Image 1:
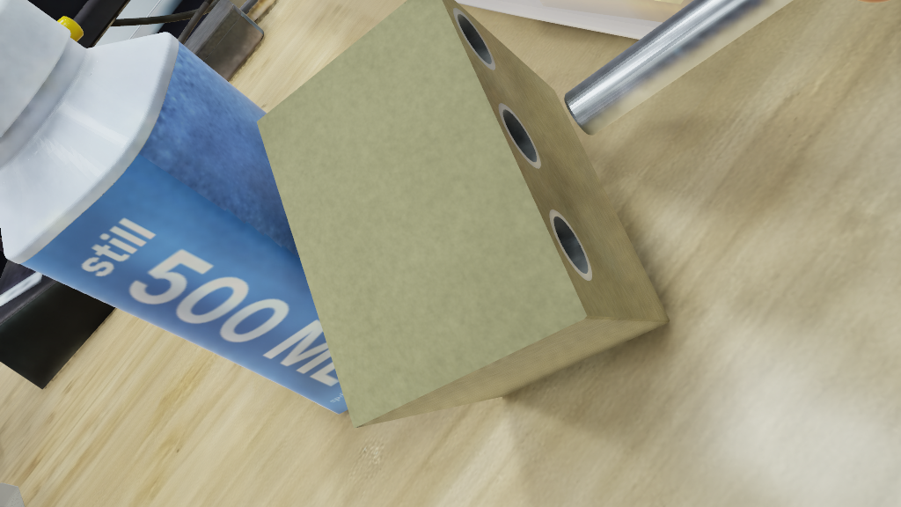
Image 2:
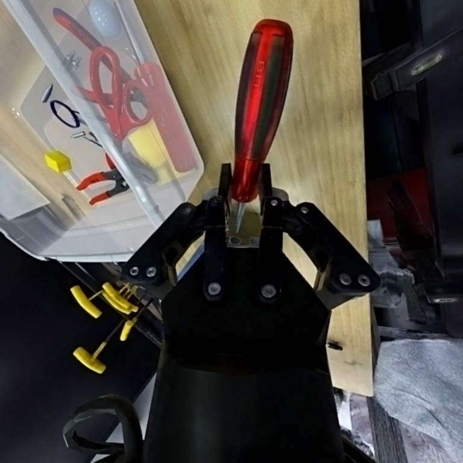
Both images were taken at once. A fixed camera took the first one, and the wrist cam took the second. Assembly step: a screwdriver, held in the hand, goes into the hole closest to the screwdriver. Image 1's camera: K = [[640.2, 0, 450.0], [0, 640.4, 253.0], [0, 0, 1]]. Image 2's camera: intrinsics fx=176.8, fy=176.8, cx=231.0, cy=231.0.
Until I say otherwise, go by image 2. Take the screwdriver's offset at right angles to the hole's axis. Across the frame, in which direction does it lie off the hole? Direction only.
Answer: left

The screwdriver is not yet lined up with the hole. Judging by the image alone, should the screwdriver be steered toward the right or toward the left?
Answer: Toward the right

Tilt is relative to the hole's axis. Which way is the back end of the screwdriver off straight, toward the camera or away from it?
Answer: Toward the camera, by 4°.

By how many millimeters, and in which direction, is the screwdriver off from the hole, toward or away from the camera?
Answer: 7 mm away from the camera

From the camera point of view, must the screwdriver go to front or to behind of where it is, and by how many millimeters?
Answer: To front, 7 mm

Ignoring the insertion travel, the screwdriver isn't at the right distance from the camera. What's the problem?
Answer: It's too far from the camera.
